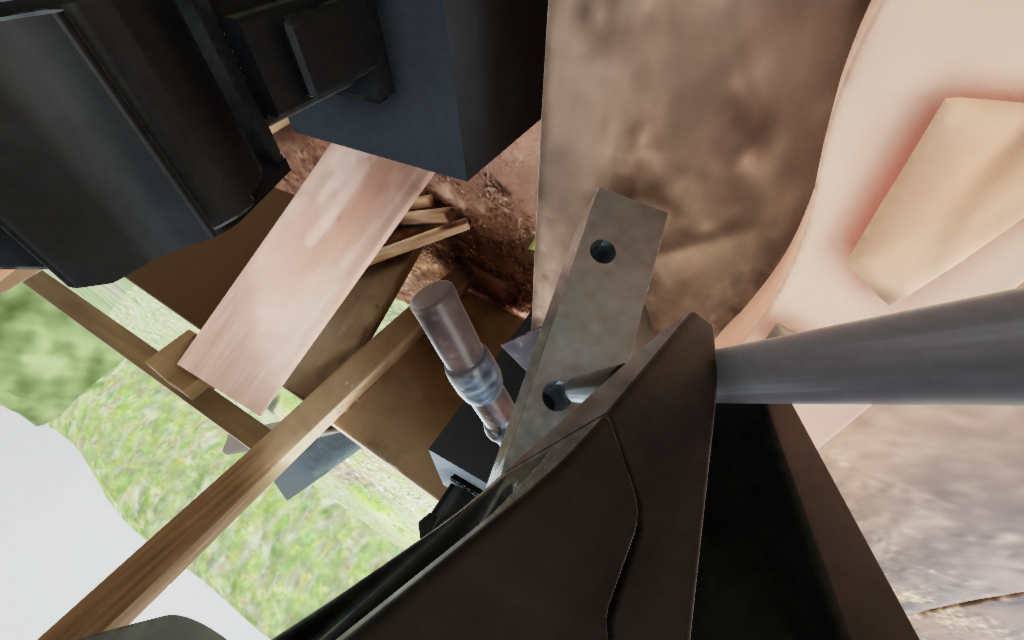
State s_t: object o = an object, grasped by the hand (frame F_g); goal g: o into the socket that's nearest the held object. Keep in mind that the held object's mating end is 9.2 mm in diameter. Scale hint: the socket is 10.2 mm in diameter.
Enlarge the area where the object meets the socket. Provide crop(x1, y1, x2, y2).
crop(510, 340, 610, 440)
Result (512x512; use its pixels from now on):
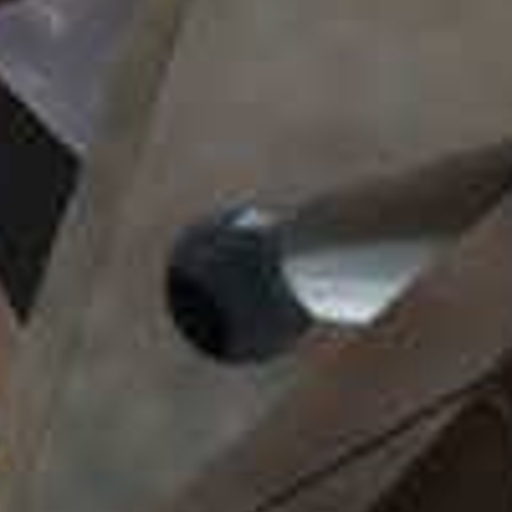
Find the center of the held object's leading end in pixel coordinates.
[343, 255]
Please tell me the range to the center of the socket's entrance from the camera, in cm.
14.9 cm
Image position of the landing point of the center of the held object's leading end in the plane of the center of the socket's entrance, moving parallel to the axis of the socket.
[291, 286]
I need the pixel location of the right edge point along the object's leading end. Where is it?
[410, 256]
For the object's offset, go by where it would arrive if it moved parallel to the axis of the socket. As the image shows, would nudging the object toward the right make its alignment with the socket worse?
Yes
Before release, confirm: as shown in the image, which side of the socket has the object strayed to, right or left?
Right
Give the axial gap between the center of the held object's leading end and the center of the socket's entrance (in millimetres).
13.1
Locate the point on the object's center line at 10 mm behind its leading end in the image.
[390, 250]
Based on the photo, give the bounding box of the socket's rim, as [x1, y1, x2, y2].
[165, 209, 317, 365]
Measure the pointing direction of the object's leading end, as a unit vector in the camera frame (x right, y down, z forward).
[-0.12, 0.18, 0.98]
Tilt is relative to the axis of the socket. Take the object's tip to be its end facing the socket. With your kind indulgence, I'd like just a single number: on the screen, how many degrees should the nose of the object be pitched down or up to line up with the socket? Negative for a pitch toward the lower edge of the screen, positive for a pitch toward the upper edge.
-8°
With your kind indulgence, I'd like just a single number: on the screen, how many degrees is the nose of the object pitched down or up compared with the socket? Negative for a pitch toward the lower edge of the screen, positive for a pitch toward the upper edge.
+8°
